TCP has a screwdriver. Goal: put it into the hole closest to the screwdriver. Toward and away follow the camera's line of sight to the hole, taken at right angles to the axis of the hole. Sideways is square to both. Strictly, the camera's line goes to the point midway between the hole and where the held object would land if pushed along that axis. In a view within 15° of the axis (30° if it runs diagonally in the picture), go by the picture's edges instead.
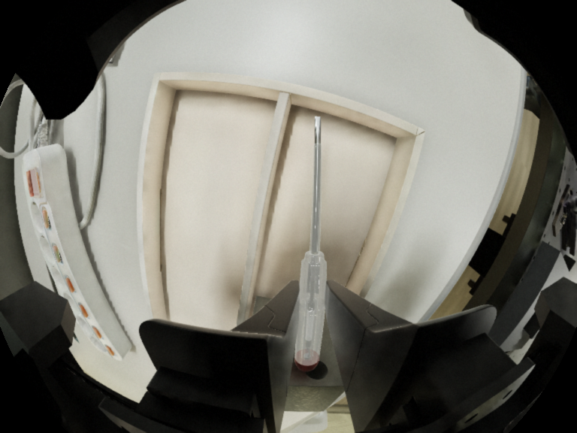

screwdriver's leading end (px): [306, 365]
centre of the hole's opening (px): [316, 369]
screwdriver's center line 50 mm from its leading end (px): [311, 303]
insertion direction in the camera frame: [-0.23, 0.92, 0.31]
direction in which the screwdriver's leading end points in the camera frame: [-0.01, 0.99, 0.17]
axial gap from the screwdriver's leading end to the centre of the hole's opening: 3.0 mm
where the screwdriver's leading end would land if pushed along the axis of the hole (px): [304, 367]
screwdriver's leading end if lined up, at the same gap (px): [317, 367]

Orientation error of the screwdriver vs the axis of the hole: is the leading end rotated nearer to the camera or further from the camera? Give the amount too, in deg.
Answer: nearer, 2°

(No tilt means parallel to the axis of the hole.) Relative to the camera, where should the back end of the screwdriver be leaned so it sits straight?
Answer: Toward the camera

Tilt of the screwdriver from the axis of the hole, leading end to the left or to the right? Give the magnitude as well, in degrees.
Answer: right, 15°

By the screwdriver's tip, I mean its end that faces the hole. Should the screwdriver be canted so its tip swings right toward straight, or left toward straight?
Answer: Left
